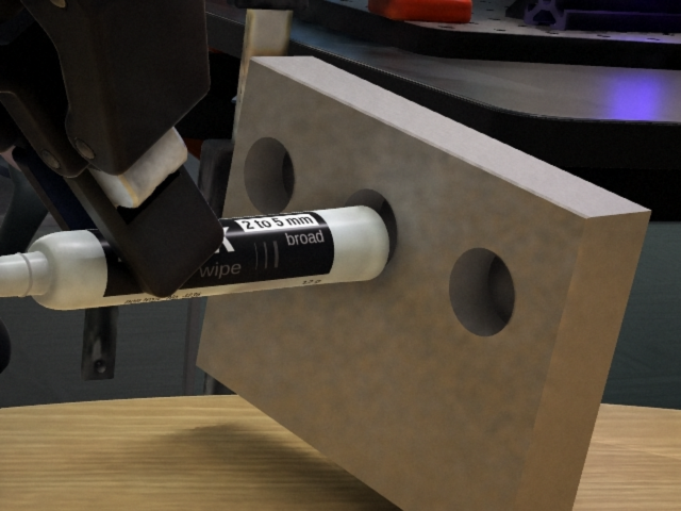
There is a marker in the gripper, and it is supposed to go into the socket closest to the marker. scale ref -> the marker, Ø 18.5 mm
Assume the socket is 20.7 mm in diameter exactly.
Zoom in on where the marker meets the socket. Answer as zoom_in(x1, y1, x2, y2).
zoom_in(180, 80, 450, 350)
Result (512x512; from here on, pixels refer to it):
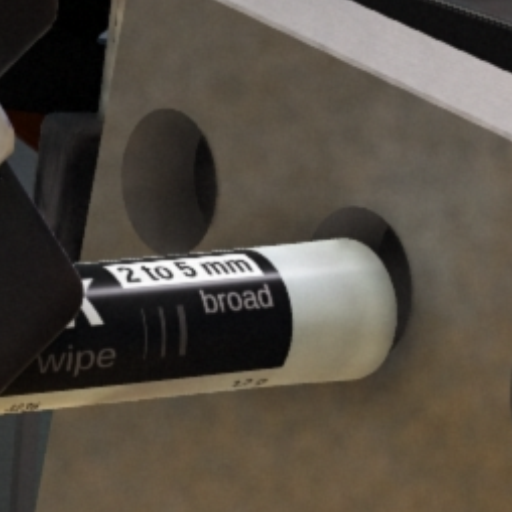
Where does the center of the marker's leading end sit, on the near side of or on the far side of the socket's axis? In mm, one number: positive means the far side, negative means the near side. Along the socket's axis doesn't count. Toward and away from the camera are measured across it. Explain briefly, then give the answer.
Leading end at [350, 308], socket at [356, 285]
Gap along the axis ≈ 1.0 mm
Pushed straight in, it lands at [355, 308]
Its miss has a component of 3.3 px to the far side
Scale that way ≈ 5.21 px/mm
Offset = 3.3 / 5.21 = 0.6 mm
Answer: +0.6
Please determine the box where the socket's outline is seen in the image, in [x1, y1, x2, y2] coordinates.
[303, 206, 412, 364]
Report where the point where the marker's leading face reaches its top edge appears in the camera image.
[343, 238]
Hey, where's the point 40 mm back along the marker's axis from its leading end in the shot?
[108, 331]
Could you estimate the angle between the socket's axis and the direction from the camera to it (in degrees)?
47°
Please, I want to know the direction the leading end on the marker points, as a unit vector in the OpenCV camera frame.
[0.75, -0.07, 0.66]
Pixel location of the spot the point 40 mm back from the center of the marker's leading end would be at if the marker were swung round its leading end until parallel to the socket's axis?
[110, 335]
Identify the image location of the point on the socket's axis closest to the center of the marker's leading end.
[351, 286]
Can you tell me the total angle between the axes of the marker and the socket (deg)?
1°
